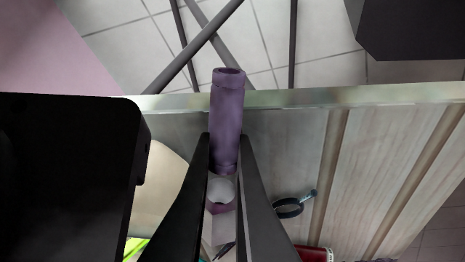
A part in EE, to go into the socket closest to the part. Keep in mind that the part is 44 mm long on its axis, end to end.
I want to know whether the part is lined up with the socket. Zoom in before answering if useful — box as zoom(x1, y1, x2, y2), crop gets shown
zoom(110, 20, 330, 240)
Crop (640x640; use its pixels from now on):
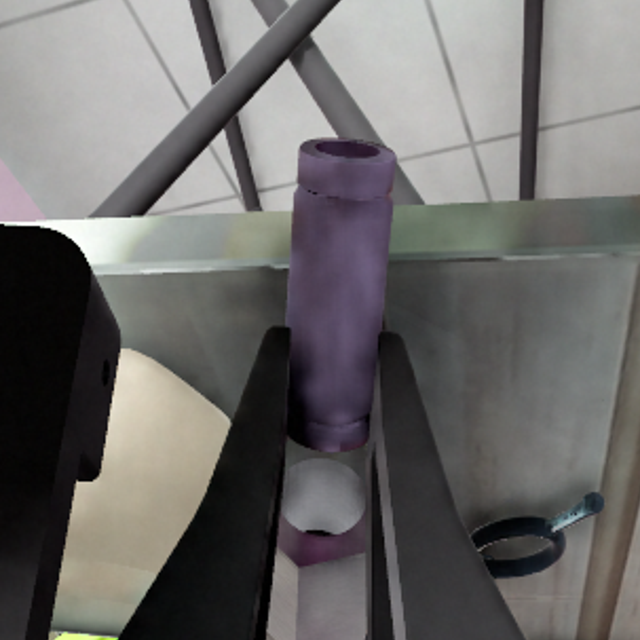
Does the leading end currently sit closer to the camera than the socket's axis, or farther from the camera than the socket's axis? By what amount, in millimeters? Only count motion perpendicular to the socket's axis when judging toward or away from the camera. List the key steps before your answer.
Leading end at (327, 430), socket at (322, 494)
Gap along the axis ≈ 17.4 mm
Pushed straight in, it lands at (323, 486)
Its miss has a component of 8.2 px farther from the camera
Scale that way ≈ 5.33 px/mm
Offset = 8.2 / 5.33 = 1.5 mm
=> Farther, 1.5 mm
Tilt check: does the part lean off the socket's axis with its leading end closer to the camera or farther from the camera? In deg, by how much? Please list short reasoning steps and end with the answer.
If it were straight, the part would be seen about 33° from end-on
It's seen about 58° from end-on
Its rear end leans 58 - 33 = 25° farther from the camera, so its leading end points closer to the camera
=> Closer, 25°
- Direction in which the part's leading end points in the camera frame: [-0.07, 0.90, 0.43]
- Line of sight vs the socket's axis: 29°
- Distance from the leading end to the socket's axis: 1.5 mm
